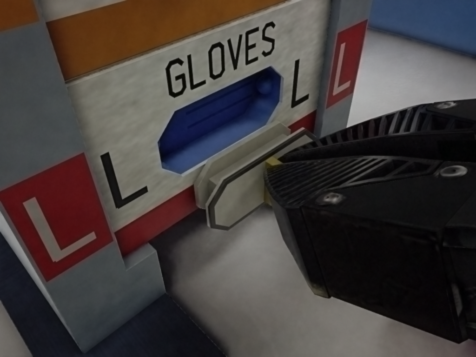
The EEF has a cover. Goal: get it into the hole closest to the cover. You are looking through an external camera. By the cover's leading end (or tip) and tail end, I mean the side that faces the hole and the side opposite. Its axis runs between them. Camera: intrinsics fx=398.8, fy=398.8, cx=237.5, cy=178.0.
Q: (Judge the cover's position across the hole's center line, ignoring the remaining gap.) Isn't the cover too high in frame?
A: No
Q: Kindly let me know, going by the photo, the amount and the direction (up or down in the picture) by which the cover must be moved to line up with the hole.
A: Up, 10.7 mm
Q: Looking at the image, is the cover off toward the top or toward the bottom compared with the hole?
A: It's off toward the bottom of the image.
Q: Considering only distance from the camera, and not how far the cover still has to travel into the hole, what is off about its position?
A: It is too far from the camera
